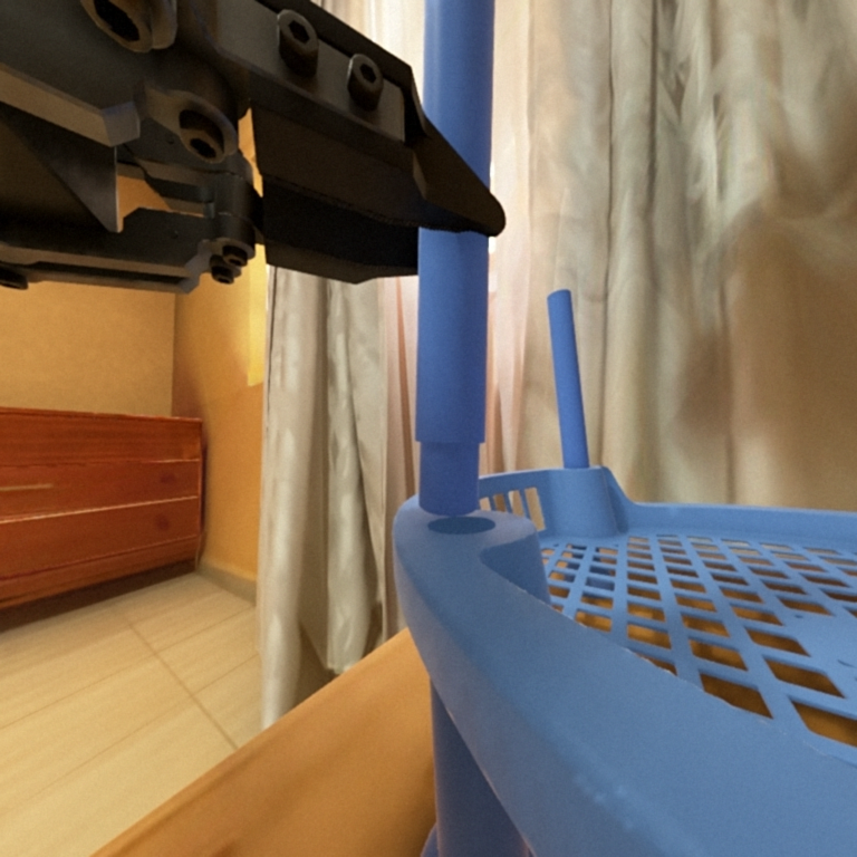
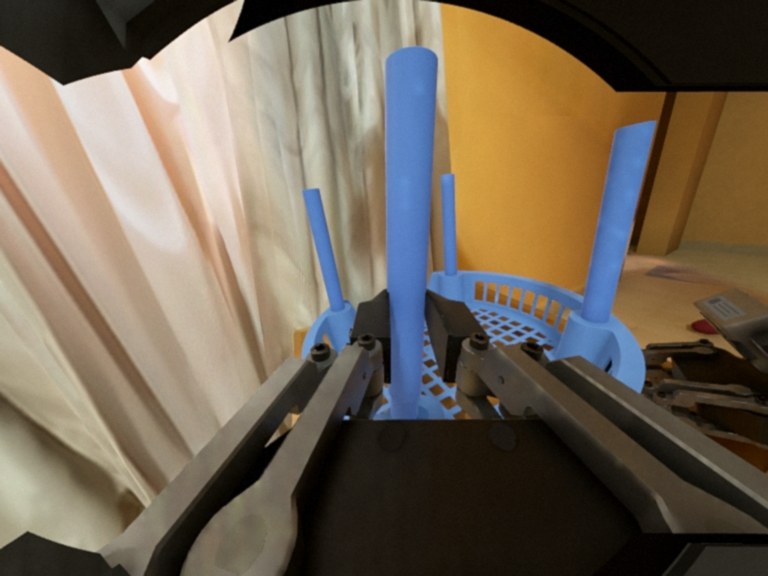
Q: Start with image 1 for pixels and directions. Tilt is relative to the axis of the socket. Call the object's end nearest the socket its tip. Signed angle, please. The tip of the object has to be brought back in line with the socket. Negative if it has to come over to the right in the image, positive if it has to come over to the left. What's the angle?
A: -5°

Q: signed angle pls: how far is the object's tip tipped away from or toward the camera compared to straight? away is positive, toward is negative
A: +5°

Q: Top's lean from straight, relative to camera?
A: 5° toward the camera.

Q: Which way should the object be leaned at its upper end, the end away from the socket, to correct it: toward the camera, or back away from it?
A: Back away from it

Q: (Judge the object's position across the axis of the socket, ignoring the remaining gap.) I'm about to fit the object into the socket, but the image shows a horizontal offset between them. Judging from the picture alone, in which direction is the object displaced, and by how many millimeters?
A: Left, 3.5 mm.

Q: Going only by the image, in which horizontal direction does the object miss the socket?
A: Leftward

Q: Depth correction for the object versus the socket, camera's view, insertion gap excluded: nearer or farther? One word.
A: nearer
